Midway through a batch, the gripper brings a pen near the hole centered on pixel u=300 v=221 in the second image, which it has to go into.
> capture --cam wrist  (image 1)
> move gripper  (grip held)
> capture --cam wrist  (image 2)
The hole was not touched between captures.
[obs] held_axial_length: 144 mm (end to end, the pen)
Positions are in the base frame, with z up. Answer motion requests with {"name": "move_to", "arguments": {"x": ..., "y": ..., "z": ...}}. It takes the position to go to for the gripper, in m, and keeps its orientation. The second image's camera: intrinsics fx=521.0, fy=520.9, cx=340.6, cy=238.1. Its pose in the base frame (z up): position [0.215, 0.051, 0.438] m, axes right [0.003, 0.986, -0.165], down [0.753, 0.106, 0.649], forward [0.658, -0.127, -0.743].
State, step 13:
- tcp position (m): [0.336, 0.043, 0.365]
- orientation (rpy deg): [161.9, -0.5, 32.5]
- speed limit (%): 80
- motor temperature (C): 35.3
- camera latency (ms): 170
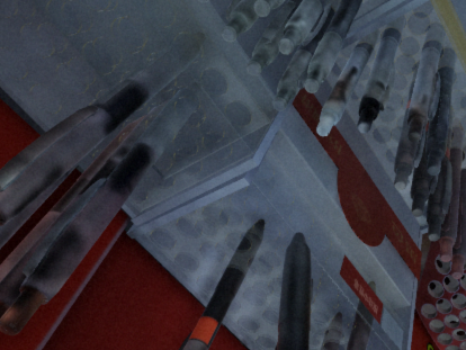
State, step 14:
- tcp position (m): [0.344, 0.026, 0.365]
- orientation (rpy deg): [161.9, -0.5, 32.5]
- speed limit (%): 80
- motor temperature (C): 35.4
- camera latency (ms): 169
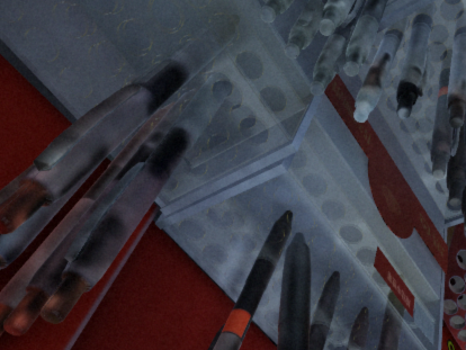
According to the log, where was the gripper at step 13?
[0.336, 0.043, 0.365]
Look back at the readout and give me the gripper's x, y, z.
[0.344, 0.026, 0.365]
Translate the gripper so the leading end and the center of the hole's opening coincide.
{"name": "move_to", "arguments": {"x": 0.350, "y": 0.023, "z": 0.350}}
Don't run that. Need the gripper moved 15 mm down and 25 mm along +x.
{"name": "move_to", "arguments": {"x": 0.369, "y": 0.026, "z": 0.350}}
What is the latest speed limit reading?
80%
